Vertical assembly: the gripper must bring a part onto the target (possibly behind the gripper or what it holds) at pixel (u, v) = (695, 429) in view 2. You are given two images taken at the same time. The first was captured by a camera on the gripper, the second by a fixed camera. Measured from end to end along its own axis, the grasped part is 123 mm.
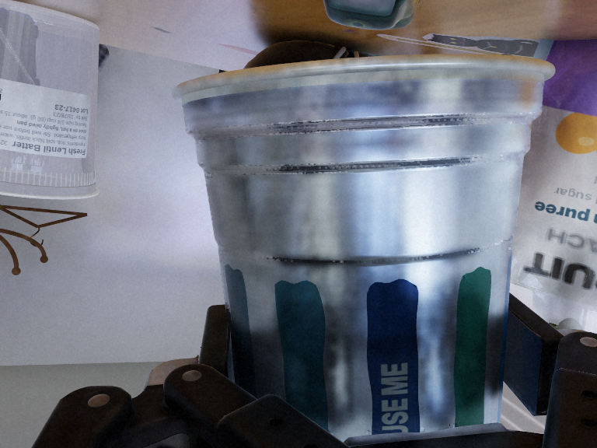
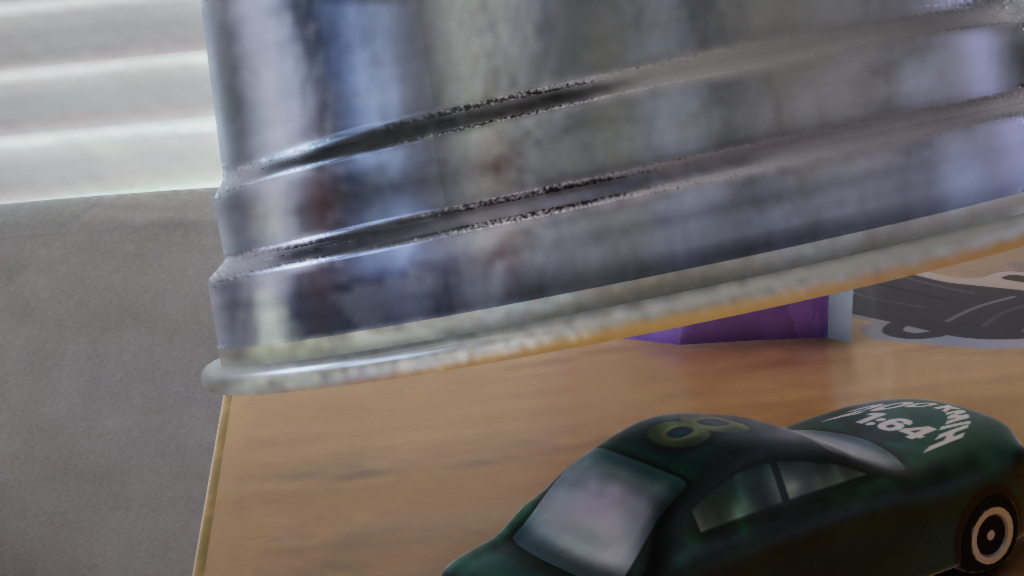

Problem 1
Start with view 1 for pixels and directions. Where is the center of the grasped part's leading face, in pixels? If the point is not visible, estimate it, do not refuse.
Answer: (355, 82)
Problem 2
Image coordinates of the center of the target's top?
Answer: (358, 25)
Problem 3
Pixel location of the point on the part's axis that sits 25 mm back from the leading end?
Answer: (358, 176)
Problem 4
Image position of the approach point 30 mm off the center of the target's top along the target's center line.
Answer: (336, 137)
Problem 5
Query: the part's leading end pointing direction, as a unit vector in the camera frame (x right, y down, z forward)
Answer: [-0.05, -0.99, -0.15]
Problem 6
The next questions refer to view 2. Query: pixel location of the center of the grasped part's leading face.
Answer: (657, 295)
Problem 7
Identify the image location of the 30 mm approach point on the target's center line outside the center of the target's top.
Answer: (676, 152)
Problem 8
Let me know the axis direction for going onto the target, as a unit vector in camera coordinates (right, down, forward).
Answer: [0.09, 0.96, 0.25]
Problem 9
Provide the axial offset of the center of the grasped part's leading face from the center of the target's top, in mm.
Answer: 14.9
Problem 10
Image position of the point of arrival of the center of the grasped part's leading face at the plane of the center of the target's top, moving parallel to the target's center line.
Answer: (667, 428)
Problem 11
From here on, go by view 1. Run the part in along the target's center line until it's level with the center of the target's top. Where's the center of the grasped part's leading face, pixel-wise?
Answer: (367, 25)
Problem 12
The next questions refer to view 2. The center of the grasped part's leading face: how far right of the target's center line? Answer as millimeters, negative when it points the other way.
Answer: -2.9
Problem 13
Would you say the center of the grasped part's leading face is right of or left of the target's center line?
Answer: Left
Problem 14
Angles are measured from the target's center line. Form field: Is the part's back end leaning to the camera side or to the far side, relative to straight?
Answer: The back end leans 11° to the far side.
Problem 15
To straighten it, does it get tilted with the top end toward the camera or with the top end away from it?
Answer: Top toward
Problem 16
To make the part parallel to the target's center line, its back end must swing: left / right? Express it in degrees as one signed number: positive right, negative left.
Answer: 7
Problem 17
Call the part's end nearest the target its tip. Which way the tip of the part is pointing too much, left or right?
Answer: It points too much to the right.
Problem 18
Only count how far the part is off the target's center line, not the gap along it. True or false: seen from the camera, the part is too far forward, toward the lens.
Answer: False
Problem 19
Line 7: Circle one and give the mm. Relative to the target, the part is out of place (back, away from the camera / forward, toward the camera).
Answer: Back, away from the camera, 0.7 mm
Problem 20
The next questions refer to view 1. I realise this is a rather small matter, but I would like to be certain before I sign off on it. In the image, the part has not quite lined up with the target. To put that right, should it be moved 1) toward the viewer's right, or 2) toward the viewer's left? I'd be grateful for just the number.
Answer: 2
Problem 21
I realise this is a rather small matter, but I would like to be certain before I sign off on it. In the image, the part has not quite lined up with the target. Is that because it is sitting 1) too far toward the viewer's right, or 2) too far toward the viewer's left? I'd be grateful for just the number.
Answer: 1
